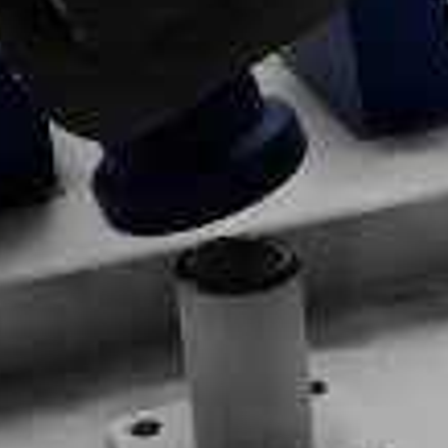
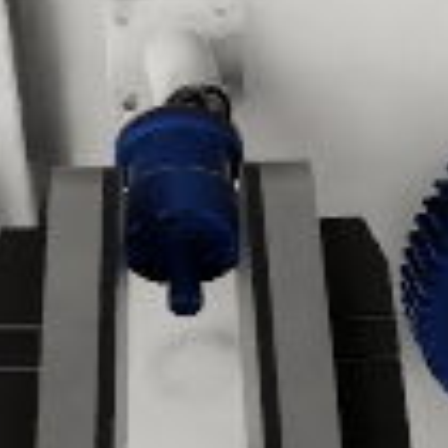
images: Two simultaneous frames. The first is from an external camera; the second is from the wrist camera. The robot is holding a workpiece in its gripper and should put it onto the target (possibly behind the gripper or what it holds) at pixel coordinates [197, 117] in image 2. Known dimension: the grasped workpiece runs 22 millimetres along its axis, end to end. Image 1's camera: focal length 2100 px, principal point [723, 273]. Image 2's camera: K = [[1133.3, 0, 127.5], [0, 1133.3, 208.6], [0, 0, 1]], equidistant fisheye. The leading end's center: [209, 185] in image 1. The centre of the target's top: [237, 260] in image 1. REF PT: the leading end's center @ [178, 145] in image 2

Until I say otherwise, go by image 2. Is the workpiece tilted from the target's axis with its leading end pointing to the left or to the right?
Right
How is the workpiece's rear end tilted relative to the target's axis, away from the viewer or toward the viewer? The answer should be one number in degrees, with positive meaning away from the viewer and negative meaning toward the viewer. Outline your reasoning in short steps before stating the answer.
If it were straight, the workpiece would be seen about 34° from end-on
It's seen about 48° from end-on
Its rear end leans 48 - 34 = 14° away from the viewer, so its leading end points toward the viewer
Final answer: 14
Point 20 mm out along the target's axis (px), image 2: [229, 220]
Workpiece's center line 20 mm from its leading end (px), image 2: [185, 293]
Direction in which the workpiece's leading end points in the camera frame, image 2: [-0.01, -0.78, 0.62]
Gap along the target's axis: 4.5 mm
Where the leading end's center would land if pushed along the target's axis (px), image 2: [172, 124]
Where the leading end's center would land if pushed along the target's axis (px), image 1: [215, 244]
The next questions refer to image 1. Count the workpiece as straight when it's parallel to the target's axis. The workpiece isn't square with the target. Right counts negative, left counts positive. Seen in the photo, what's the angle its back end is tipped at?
16°
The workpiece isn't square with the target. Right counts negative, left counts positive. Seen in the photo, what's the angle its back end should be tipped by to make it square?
-16°
